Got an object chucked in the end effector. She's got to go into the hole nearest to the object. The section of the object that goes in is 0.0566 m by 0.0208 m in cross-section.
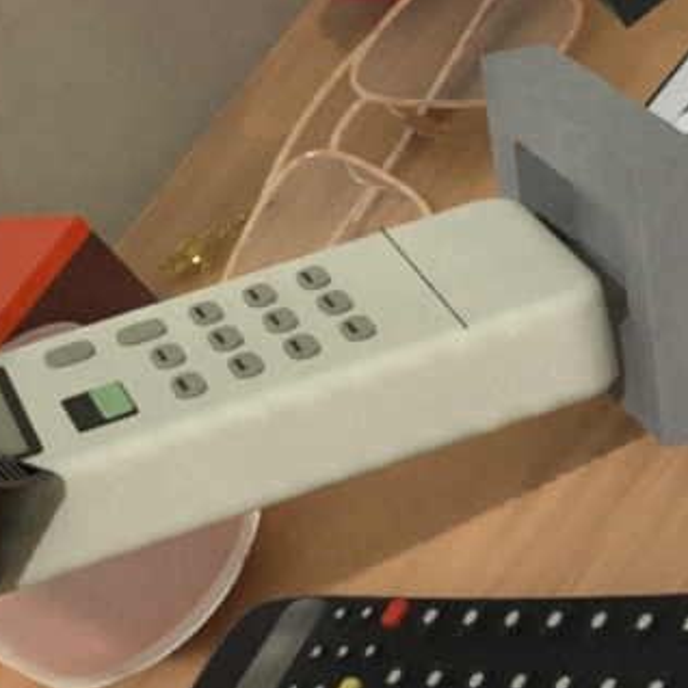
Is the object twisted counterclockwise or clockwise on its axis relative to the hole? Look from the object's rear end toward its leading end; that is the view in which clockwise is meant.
clockwise
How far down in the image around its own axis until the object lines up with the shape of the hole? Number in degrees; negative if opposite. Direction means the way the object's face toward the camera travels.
-3
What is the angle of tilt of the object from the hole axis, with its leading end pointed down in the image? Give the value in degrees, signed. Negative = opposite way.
-5
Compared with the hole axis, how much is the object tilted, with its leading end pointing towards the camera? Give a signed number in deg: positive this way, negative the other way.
+2
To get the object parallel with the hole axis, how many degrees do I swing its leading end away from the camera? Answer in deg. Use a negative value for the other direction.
+2
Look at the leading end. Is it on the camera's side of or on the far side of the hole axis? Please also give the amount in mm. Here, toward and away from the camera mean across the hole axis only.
0.5 mm to the far side
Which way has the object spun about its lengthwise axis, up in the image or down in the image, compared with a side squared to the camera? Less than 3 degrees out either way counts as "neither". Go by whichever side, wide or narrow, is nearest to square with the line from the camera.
down
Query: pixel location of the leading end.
(570, 282)
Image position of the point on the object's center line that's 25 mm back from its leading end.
(443, 324)
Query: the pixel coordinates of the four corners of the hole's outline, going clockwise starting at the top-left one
(512, 137), (618, 217), (632, 340), (526, 249)
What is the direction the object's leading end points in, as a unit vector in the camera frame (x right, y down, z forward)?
[0.92, -0.31, 0.23]
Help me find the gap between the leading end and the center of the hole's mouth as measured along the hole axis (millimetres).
1.7
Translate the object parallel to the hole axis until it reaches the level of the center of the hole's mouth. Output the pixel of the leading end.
(579, 280)
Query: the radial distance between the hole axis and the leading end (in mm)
8.6
